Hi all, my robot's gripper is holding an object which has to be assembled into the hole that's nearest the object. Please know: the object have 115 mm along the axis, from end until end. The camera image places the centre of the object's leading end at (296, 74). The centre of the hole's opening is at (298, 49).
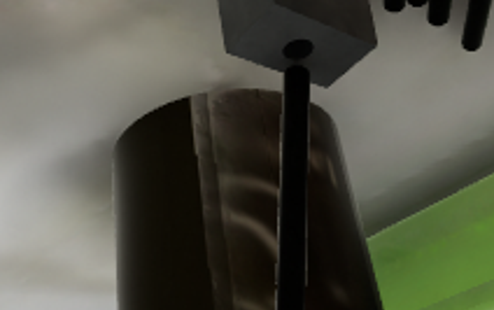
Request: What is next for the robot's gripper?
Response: Tilt the object's tail end 9° to the right and 5° further from the camera, pivoting on its leading end. Move the object 0.9 mm to the right and 2.8 mm nearer to the camera. Then slide it straight in.
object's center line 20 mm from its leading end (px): (293, 187)
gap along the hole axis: 2.3 mm
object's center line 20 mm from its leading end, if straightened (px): (316, 190)
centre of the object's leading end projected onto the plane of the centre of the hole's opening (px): (294, 61)
